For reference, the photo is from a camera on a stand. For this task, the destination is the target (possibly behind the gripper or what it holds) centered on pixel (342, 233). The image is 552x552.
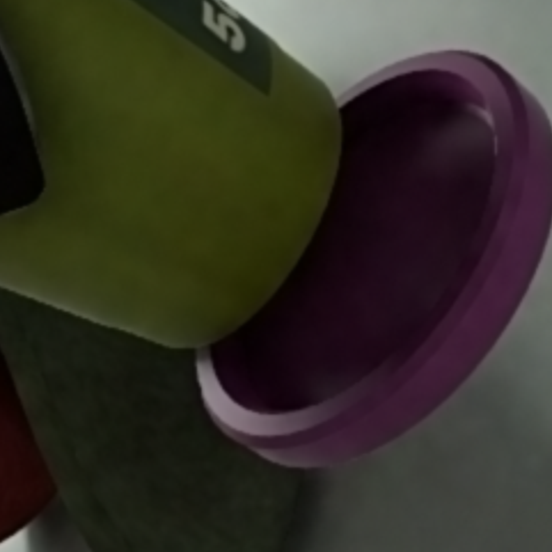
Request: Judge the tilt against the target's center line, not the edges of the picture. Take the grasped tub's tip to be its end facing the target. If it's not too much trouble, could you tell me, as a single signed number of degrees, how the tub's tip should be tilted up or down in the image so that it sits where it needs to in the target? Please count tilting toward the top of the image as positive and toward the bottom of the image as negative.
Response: -4°
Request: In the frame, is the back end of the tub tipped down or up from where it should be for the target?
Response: down
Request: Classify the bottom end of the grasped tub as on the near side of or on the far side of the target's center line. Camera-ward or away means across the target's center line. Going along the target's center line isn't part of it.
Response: Far side
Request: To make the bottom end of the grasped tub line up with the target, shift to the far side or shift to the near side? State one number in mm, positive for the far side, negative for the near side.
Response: -17.9
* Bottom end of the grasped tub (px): (243, 211)
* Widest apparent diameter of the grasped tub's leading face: 306 px
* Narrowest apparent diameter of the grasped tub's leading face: 137 px
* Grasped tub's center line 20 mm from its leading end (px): (109, 133)
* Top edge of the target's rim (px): (453, 76)
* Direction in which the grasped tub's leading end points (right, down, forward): [0.77, 0.48, 0.43]
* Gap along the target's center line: 2.4 mm
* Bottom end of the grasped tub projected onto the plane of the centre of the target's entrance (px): (257, 221)
